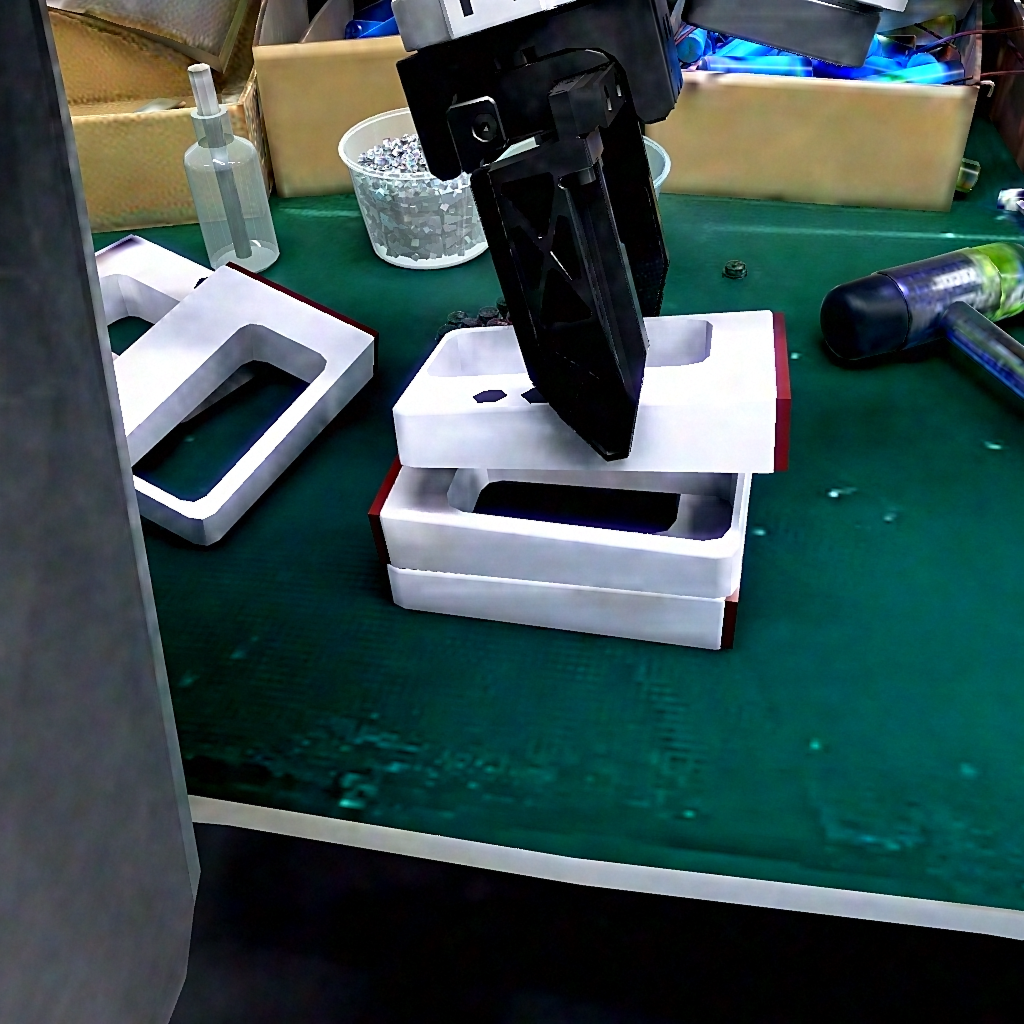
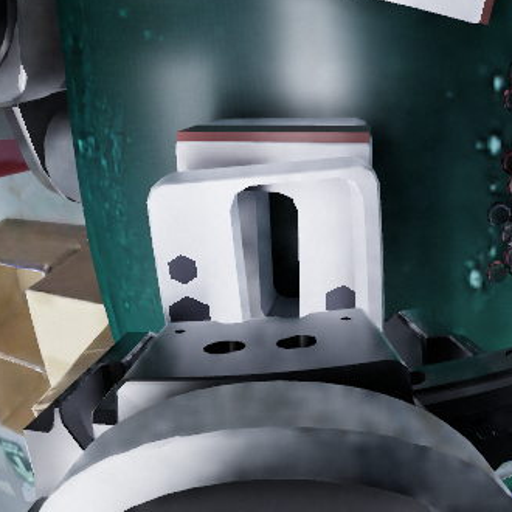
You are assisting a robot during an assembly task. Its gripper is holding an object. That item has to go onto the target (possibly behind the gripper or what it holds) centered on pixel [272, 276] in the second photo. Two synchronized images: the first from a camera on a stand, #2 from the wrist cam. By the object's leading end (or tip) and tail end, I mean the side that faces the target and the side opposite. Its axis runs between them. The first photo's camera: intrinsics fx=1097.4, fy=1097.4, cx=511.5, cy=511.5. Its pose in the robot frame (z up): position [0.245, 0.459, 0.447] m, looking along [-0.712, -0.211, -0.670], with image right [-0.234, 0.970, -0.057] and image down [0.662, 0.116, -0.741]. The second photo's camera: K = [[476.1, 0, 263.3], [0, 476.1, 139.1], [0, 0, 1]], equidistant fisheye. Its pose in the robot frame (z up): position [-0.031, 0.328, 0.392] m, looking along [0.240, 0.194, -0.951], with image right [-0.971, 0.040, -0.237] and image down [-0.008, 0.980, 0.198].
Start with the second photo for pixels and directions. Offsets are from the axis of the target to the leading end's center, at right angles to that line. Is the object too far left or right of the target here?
right
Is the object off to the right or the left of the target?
It's off to the right.
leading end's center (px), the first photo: [598, 418]
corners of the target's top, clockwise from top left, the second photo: [173, 135], [371, 136], [360, 390], [198, 372]
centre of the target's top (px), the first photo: [572, 457]
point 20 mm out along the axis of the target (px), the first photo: [570, 401]
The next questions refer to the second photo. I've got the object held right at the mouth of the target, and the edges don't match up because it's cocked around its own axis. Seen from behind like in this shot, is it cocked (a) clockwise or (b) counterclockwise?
b
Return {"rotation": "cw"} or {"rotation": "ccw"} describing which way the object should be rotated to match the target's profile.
{"rotation": "cw"}
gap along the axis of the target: 12.5 mm
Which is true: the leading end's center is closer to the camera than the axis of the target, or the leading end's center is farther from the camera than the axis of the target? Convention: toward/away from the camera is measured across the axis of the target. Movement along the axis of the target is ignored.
farther
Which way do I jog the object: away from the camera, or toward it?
toward
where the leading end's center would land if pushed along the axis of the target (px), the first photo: [598, 452]
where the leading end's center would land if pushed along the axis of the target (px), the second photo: [283, 294]
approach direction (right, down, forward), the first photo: [0.06, 0.74, 0.67]
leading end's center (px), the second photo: [275, 312]
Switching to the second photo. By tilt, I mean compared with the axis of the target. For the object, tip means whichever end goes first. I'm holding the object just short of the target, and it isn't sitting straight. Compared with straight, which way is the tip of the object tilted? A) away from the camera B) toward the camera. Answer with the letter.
A
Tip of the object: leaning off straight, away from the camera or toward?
Away
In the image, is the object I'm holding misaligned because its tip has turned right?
No
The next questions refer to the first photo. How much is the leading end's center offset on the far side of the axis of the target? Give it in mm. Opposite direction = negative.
+2.0
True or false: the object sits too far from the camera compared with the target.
True
